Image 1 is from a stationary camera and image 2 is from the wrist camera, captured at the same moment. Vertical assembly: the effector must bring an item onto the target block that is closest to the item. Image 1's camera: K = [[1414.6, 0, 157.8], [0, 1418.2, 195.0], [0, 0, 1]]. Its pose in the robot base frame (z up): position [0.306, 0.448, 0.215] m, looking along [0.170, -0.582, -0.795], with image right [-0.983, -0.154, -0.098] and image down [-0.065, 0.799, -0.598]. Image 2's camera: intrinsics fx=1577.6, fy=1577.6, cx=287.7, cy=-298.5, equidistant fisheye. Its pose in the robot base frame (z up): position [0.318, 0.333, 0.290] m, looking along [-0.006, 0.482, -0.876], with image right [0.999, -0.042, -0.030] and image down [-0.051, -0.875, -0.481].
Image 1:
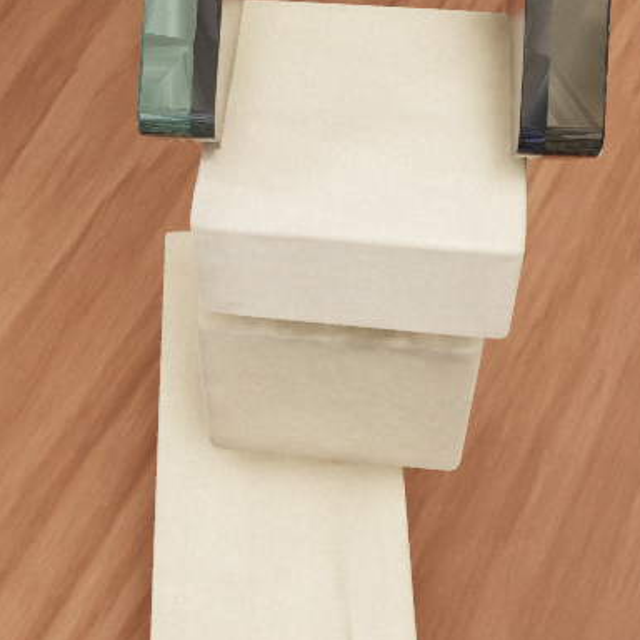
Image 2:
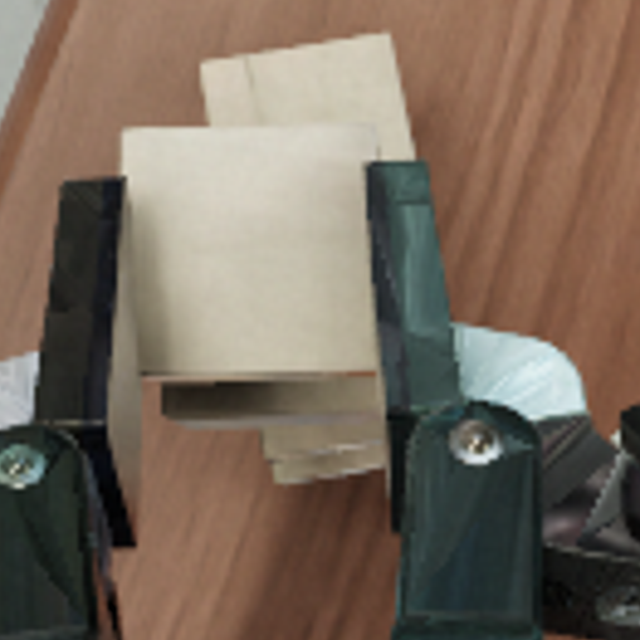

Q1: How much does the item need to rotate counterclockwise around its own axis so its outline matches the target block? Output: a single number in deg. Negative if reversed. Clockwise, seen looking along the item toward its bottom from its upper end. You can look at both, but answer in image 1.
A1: 0.7
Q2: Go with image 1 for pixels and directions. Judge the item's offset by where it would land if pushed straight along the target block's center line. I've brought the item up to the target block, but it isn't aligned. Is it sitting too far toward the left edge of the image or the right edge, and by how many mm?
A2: The right edge, 2 mm
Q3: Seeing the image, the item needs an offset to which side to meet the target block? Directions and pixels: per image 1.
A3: The left
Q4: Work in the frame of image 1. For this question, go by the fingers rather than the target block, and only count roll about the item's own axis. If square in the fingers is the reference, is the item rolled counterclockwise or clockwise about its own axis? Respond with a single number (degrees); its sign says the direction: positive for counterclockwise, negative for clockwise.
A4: -1.7
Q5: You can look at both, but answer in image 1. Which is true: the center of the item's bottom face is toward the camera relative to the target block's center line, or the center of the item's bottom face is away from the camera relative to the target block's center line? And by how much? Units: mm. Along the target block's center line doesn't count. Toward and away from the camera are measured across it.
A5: 4 mm toward
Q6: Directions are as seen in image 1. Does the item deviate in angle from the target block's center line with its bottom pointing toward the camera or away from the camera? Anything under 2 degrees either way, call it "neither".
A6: neither
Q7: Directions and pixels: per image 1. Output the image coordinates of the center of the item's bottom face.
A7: (362, 208)
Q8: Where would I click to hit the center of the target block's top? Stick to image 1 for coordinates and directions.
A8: (347, 214)
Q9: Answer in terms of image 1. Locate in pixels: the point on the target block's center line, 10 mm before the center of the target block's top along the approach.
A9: (347, 156)
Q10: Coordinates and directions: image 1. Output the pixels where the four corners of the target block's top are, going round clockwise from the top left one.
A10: (228, 98), (490, 112), (485, 349), (190, 325)
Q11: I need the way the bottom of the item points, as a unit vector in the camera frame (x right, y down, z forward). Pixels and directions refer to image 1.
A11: [0.09, 0.61, 0.79]
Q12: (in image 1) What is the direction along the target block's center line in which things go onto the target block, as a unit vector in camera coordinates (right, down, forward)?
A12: [0.10, 0.60, 0.80]
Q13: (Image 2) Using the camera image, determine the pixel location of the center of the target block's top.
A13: (275, 296)
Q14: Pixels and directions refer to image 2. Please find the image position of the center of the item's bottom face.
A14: (257, 263)
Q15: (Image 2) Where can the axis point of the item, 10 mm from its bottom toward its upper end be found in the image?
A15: (253, 252)
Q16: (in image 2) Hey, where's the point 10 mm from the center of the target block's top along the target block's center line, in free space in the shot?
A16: (272, 286)
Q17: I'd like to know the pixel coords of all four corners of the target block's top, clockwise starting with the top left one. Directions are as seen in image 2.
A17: (154, 182), (386, 172), (401, 410), (160, 420)
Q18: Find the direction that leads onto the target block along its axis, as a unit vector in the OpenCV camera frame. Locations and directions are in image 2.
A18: [0.03, 0.48, 0.88]
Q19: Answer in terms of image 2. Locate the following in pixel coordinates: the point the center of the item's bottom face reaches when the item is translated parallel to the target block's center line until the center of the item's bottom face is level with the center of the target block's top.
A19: (259, 270)
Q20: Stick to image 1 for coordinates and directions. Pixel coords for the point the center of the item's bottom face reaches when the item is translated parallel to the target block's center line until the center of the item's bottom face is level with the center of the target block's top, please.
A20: (361, 241)
